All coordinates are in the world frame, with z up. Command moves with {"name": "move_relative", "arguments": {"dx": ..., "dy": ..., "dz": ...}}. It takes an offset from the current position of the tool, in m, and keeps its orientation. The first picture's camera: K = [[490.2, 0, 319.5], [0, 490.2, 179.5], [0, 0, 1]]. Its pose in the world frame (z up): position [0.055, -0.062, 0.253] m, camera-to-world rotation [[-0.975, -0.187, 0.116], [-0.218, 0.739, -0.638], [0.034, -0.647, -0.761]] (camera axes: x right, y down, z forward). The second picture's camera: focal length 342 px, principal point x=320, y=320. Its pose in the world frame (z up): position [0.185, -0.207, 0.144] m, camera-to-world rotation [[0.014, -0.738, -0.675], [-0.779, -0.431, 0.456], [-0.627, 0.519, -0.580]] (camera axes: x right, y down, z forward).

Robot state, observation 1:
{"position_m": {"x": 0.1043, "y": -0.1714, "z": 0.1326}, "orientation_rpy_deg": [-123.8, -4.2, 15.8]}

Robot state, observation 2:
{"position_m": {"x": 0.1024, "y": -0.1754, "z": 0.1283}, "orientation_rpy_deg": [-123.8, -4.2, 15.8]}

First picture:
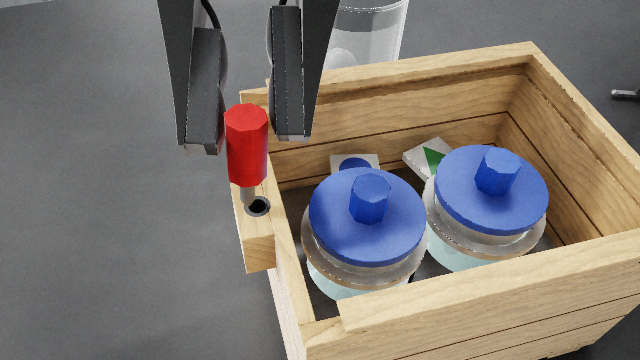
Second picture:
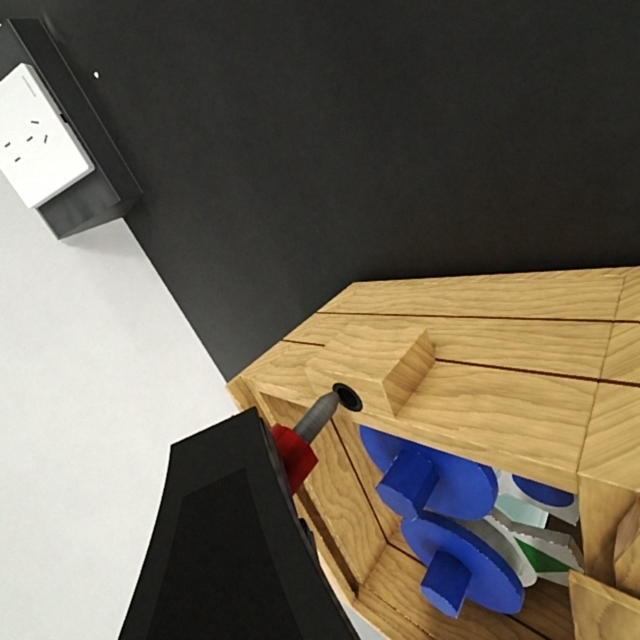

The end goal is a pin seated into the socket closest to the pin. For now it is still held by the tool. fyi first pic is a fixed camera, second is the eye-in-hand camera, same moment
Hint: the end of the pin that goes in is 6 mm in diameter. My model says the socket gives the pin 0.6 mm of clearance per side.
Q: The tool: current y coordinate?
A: -0.1754 m
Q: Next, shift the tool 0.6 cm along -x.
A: {"name": "move_relative", "arguments": {"dx": -0.0060, "dy": 0.0000, "dz": 0.0000}}
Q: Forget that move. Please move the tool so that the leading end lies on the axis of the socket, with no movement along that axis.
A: {"name": "move_relative", "arguments": {"dx": -0.0031, "dy": -0.0020, "dz": 0.0000}}
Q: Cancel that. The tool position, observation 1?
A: {"x": 0.1043, "y": -0.1714, "z": 0.1326}
